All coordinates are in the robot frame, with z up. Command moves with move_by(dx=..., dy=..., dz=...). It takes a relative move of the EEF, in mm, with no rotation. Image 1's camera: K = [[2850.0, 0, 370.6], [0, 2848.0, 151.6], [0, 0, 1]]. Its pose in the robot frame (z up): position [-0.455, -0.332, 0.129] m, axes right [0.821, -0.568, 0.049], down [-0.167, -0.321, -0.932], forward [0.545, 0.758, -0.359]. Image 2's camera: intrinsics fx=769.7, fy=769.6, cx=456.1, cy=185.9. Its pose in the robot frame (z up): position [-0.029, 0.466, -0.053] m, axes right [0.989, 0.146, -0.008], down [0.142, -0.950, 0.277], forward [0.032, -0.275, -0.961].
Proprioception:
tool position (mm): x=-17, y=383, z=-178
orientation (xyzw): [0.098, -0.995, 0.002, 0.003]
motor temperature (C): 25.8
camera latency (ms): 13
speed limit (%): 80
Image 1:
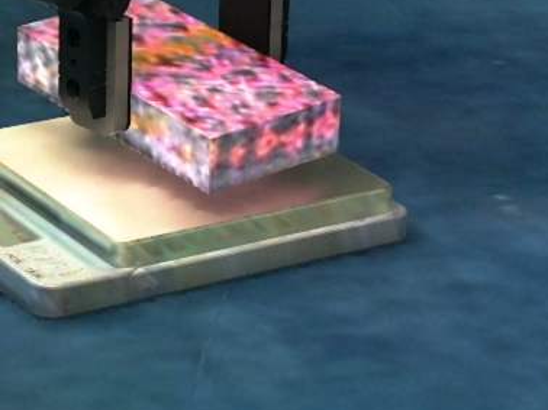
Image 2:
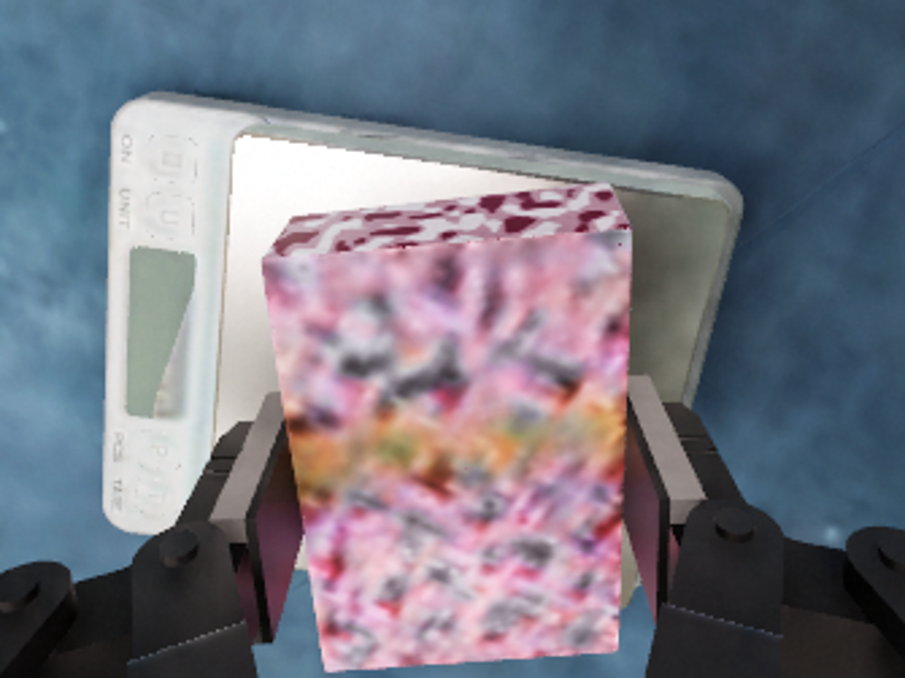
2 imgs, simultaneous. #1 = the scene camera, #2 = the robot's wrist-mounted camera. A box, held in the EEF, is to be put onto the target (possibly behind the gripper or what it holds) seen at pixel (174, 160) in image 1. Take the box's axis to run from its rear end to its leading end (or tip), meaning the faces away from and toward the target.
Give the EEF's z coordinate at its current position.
-178
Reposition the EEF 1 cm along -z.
move_by(dx=0, dy=0, dz=-10)
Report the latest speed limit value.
80%
